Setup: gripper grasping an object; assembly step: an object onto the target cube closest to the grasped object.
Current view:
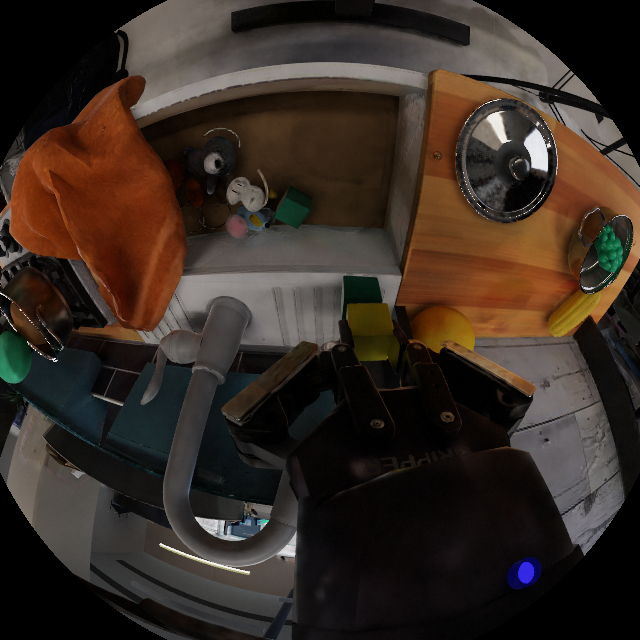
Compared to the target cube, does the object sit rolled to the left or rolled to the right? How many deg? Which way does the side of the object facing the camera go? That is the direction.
Left, 3°
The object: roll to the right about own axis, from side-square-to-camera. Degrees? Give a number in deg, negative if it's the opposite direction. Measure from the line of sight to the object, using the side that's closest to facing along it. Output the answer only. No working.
12
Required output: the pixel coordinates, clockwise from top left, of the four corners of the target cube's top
[344, 298], [383, 300], [376, 325], [341, 324]
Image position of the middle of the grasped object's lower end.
[365, 317]
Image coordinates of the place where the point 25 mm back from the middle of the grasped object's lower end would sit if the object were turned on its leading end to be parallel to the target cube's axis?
[368, 344]
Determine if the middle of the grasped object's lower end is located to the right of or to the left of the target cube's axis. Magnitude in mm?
Right, 2.8 mm
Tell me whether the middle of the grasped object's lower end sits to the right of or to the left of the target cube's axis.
Right
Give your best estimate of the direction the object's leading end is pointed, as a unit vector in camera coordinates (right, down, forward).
[0.01, -0.74, 0.67]
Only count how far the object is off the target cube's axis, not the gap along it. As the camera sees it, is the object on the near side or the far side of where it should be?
the near side
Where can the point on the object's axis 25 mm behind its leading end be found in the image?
[369, 344]
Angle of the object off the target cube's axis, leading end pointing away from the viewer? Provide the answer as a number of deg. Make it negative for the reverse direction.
0
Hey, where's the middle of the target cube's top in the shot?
[361, 313]
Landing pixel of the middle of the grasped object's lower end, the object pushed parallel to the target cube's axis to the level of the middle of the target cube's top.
[364, 306]
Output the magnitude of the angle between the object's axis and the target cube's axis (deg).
2°
